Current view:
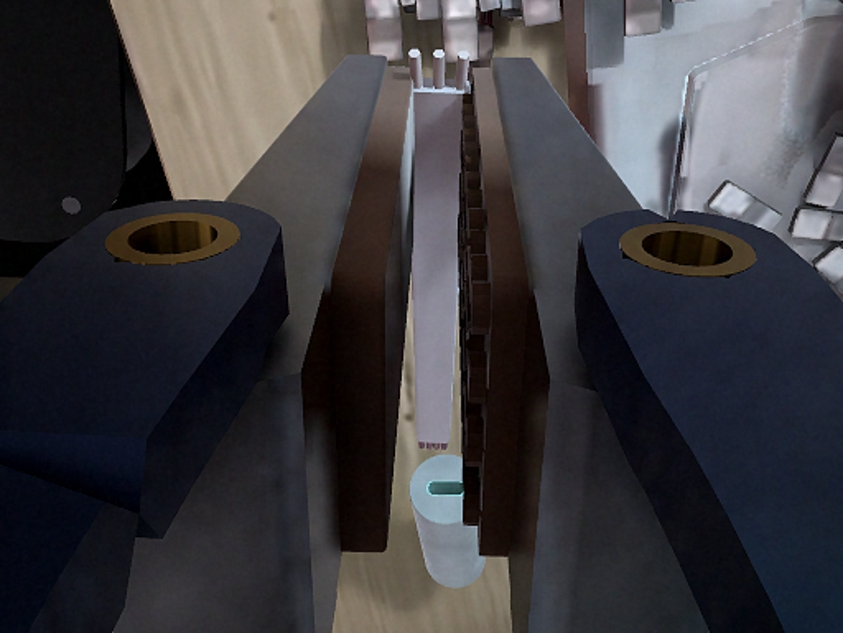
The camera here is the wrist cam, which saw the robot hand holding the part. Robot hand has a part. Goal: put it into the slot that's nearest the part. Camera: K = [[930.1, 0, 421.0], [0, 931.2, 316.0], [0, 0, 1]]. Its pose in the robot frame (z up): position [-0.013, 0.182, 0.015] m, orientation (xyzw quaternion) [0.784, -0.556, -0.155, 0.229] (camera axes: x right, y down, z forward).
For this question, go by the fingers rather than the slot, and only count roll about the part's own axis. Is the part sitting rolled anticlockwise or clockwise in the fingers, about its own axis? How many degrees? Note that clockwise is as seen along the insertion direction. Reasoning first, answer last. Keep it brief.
Across its leading end, its midline runs from (418, 445) to (447, 447)
Square in the fingers, that would run from (418, 446) to (447, 446)
So it's rolled about 1° clockwise
Answer: Clockwise, 1°
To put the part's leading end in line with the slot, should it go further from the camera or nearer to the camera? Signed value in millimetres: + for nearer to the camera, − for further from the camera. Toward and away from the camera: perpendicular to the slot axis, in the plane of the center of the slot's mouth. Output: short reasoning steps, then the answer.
Leading end at (432, 446), slot at (445, 488)
Gap along the axis ≈ 18.0 mm
Pushed straight in, it lands at (437, 478)
Its miss has a component of 10.8 px further from the camera
Scale that way ≈ 4.34 px/mm
Offset = 10.8 / 4.34 = 2.5 mm
Answer: 2.5
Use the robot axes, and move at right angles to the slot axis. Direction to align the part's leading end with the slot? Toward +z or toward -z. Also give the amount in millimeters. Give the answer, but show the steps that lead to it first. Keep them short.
Move to the right ≈ 1.5 mm, along [0.44, -0.89, -0.07]
Move further from the camera ≈ -2.5 mm, along [0.38, 0.25, -0.89]
z: 1.5 × -0.07 + -2.5 × -0.89 = 2.1 mm
Answer: +z, 2.1 mm
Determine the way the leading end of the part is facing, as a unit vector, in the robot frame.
[-0.81, -0.30, -0.50]
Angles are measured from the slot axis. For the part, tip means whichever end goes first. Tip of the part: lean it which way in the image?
Right
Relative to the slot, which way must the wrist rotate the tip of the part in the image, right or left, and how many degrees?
Right, 3 degrees
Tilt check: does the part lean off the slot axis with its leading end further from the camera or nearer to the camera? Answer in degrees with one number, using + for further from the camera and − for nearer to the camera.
3
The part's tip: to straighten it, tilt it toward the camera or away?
Toward, by 3°.
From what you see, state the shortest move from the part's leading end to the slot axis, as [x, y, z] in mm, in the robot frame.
[-0.3, -1.9, 2.1]
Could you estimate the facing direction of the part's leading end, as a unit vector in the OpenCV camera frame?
[0.01, 0.47, 0.88]
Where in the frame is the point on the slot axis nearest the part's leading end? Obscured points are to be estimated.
(441, 456)
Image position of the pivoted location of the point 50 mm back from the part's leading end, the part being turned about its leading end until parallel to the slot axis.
(414, 322)
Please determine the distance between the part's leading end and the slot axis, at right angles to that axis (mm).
2.9 mm
